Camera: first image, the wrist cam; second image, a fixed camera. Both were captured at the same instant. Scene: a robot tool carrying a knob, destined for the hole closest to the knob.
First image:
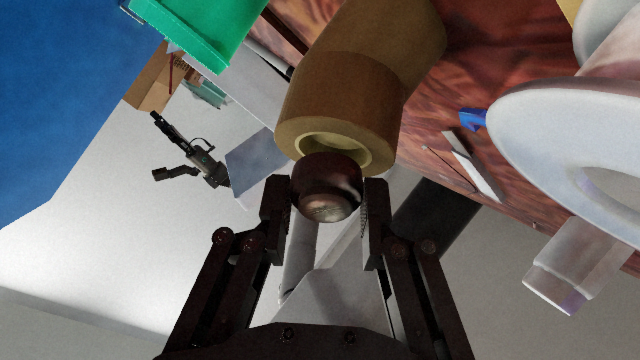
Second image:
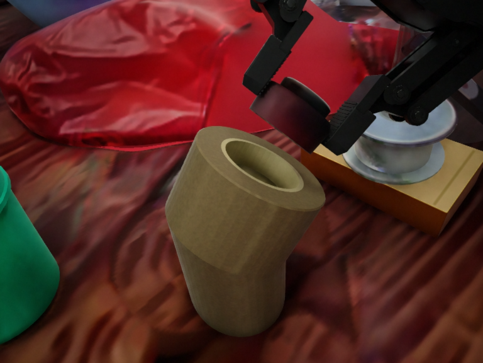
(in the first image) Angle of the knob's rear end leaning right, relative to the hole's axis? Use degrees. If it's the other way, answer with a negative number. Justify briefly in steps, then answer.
Leading end at (327,174)
10 mm back along its center line: (325,194)
If it were straight, that would be at (321,197)
The difference has a component of 3.6 px right
At about 2.52 px/mm, that's 3.6 / 2.52 = 1.4 mm
Its rear end leans asin(1.4 / 10) = 8° that way, so its leading end points left
Answer: +8
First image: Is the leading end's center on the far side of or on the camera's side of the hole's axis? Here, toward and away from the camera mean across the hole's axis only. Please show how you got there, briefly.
The first image: leading end at (327,174), hole at (332,152)
The second image: leading end at (279,131), hole at (263,163)
Let g be the gap along the axis, d the offset away from the first image's camera, and s the offset to the right in the first image
s ≈ -0.3 mm
In the first image it looks 9.2 mm out along the axis: 0.9 g + 0.43 d = 9.2
In the second image it looks 13.4 mm out along the axis: 0.93 g - 0.36 d + 0.01 s = 13.4
Solving: g = 12.5 mm, d = -4.8 mm
Answer: Camera's side
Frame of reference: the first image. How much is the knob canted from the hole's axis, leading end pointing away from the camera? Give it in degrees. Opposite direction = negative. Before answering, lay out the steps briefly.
If it were straight, the knob would be seen about 69° from end-on
It's seen about 53° from end-on
Its rear end leans 69 - 53 = 16° towards the camera, so its leading end points away from the camera
Answer: +16
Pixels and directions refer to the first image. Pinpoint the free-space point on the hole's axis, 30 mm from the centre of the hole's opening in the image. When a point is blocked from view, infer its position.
(317,217)
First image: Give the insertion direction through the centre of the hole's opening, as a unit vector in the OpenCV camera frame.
[0.22, -0.91, 0.35]
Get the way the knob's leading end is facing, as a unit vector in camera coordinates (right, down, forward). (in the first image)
[0.06, -0.81, 0.59]
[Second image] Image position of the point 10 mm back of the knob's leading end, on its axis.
(296,109)
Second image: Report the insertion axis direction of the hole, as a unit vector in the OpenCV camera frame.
[-0.43, 0.80, 0.42]
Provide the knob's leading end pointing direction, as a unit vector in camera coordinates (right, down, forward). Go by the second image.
[-0.59, 0.79, 0.15]
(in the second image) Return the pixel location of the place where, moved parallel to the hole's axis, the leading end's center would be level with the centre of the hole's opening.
(264,159)
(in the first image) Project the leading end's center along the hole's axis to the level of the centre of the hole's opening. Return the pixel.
(333,148)
